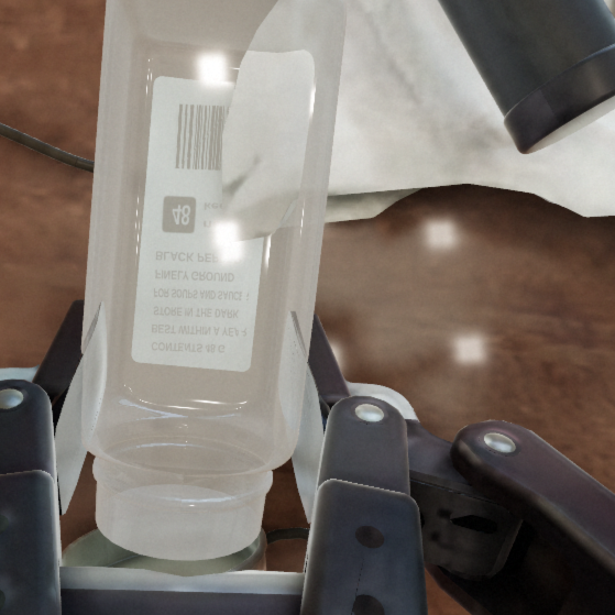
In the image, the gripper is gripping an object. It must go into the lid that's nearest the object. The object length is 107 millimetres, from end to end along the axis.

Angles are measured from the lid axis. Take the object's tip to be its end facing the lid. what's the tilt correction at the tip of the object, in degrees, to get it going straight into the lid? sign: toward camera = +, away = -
+7°
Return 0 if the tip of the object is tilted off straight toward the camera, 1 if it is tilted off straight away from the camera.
1
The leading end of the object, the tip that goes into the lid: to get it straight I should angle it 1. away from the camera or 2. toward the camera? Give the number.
2
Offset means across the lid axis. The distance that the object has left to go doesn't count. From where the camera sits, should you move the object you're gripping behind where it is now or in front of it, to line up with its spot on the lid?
In front
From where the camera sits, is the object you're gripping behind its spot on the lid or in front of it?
Behind
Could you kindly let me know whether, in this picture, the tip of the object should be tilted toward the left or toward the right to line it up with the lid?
The tip should be tilted toward the right.
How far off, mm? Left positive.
-4.1 mm
